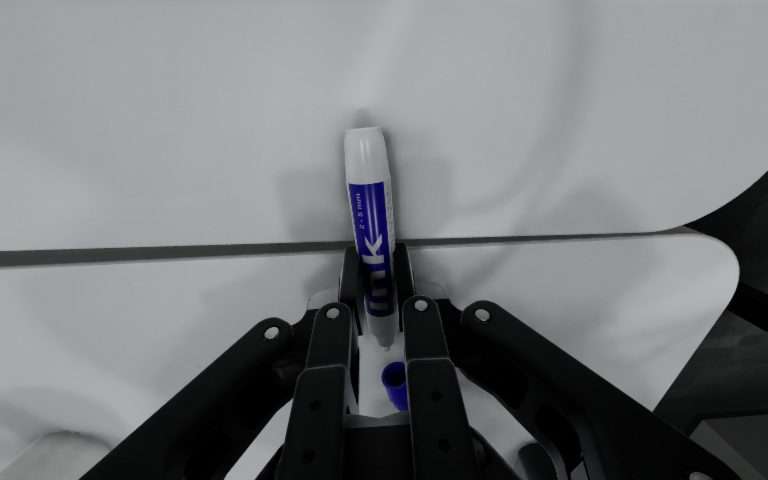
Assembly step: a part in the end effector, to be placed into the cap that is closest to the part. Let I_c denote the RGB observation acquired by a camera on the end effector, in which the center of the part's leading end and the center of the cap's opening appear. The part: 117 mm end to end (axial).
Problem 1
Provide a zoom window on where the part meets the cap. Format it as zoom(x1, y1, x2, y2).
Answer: zoom(320, 260, 450, 390)
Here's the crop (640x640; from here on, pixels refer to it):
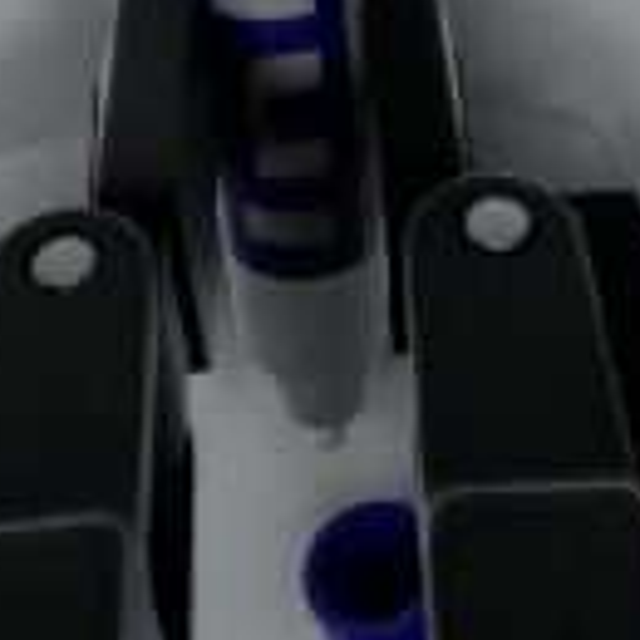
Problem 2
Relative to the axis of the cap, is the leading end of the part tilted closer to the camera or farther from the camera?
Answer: Farther
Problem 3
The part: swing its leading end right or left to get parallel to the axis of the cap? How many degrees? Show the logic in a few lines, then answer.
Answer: Leading end at (329, 437)
50 mm back along its center line: (292, 84)
If it were straight, that would be at (213, 92)
The difference has a component of 76.5 px right
At about 10.1 px/mm, that's 76.5 / 10.1 = 7.6 mm
Its back end leans asin(7.6 / 50) = 9° that way, so its leading end points left
So: 9° right
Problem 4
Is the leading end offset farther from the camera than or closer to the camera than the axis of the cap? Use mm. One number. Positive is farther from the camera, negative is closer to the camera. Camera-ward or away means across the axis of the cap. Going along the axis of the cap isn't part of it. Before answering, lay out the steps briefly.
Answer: Leading end at (329, 437), cap at (373, 565)
Gap along the axis ≈ 23.7 mm
Pushed straight in, it lands at (372, 567)
Its miss has a component of 1.8 px closer to the camera
Scale that way ≈ 7.14 px/mm
Offset = 1.8 / 7.14 = 0.3 mm
So: -0.3
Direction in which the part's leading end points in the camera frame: [0.08, 0.89, 0.45]
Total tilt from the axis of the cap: 9°
